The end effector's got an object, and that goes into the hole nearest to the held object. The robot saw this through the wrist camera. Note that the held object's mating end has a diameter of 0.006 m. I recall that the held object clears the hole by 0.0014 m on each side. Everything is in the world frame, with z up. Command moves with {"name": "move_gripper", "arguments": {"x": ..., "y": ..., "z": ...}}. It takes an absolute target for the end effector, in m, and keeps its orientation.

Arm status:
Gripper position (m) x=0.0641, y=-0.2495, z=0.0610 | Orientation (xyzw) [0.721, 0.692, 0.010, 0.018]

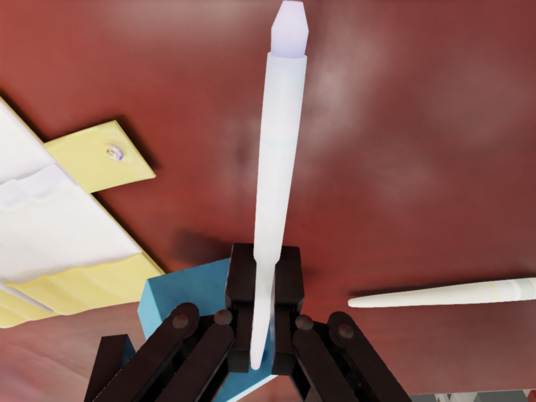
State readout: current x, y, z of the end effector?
x=0.0641, y=-0.2495, z=0.0610
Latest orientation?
[0.721, 0.692, 0.010, 0.018]
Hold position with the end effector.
{"name": "move_gripper", "arguments": {"x": 0.0641, "y": -0.2495, "z": 0.0610}}
